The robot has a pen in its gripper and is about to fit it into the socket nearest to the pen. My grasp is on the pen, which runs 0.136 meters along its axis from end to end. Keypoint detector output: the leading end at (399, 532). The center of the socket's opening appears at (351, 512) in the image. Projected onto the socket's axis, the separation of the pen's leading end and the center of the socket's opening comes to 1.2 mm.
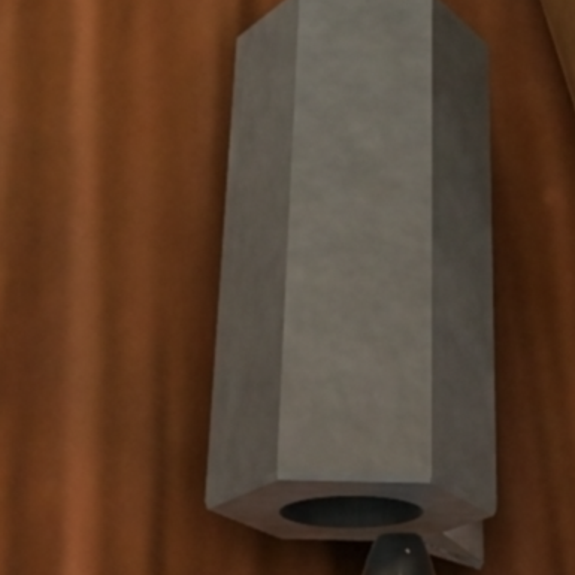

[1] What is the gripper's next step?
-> Tilt the pen's back end 14° closer to the camera, pivoting on its leading end. Shift the pen 4 mm left and 2 mm closer to the camera. Then push it straight in.
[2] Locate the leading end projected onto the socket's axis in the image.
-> (350, 527)
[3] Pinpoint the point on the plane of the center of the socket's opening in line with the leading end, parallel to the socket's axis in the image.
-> (399, 517)
